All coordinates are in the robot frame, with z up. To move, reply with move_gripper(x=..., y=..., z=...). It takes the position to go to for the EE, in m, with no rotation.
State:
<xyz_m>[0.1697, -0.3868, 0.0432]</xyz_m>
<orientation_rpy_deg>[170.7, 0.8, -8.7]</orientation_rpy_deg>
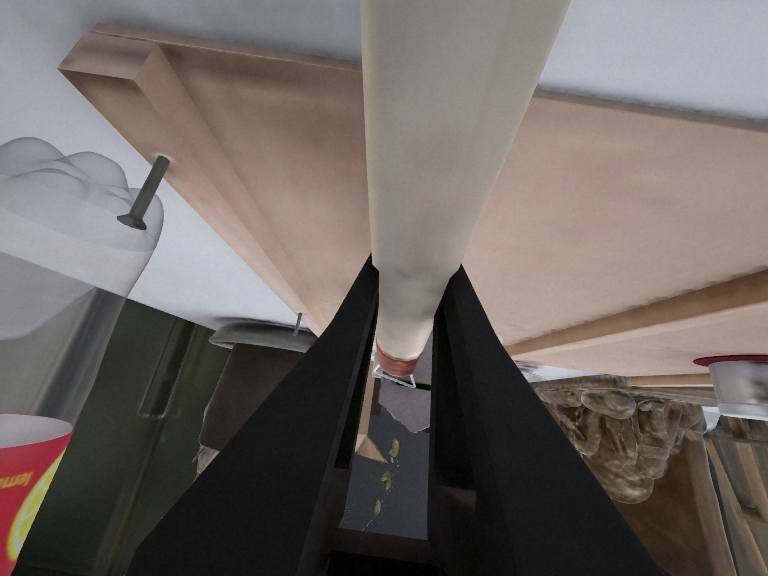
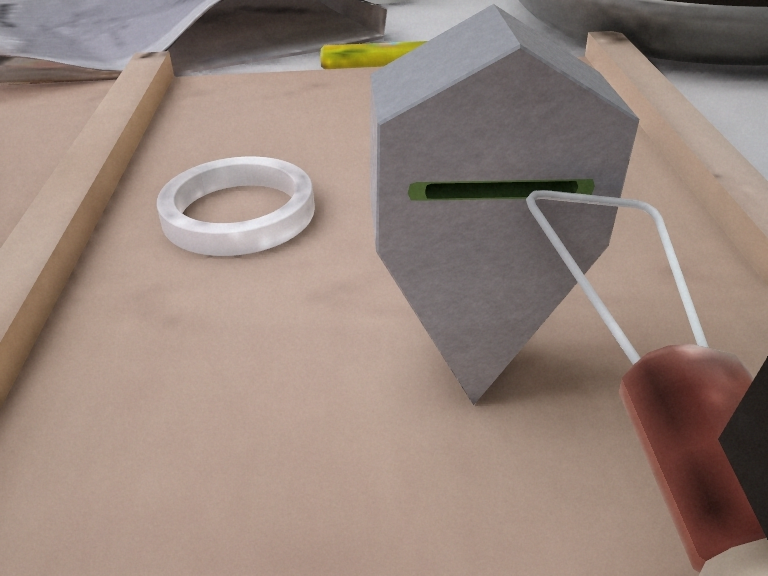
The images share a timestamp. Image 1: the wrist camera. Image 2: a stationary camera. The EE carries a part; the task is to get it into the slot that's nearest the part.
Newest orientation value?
[170.7, 0.8, -8.7]
